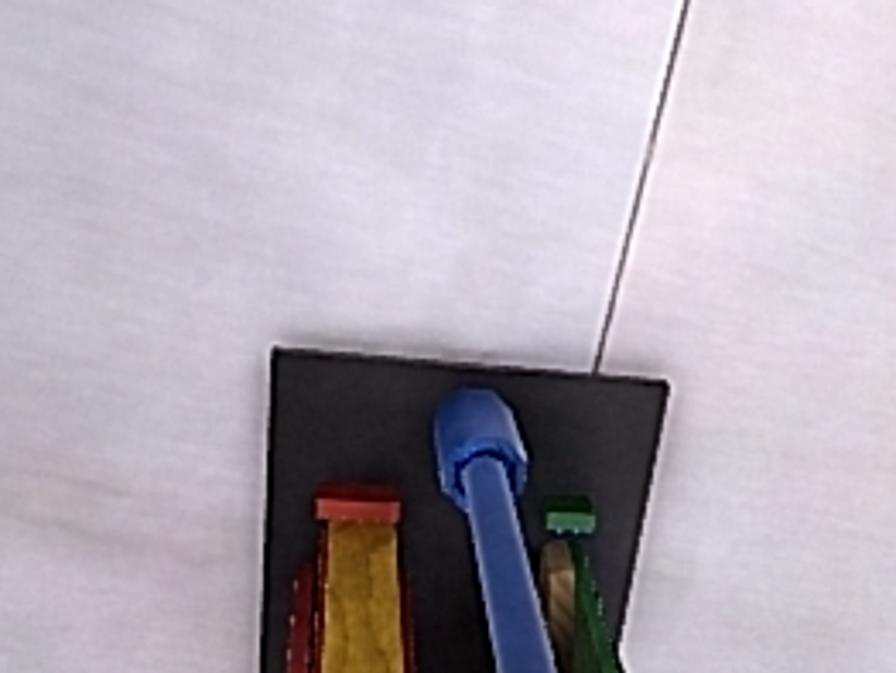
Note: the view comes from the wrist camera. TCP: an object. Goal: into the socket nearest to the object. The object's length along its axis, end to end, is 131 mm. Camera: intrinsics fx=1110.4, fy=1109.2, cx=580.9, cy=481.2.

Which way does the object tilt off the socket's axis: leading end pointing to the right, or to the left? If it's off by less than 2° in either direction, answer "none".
none
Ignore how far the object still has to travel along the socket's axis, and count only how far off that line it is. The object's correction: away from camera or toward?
Away from the camera.
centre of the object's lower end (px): (482, 469)
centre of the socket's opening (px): (485, 475)
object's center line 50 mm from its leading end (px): (509, 591)
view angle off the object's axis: 27°
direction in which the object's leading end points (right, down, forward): [-0.17, -0.45, 0.88]
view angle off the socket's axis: 26°
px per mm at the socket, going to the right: 4.6
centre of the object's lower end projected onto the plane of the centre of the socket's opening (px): (482, 468)
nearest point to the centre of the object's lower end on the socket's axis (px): (485, 476)
